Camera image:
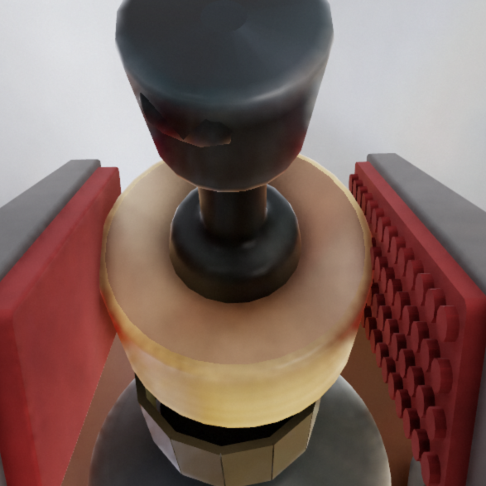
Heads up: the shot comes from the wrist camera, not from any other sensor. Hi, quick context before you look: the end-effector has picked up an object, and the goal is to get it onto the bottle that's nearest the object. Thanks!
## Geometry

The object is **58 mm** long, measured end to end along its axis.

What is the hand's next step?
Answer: Swing the object's top 4 deg away from the viewer, pivoting on its lower end. Shift the object 2 mm to the left and 5 mm toward the viewer. Then slide it straight on.
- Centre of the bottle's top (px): [228, 361]
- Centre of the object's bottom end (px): [238, 319]
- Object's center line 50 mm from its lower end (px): [227, 86]
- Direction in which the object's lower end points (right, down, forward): [0.00, 0.45, 0.89]
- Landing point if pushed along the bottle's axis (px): [239, 332]
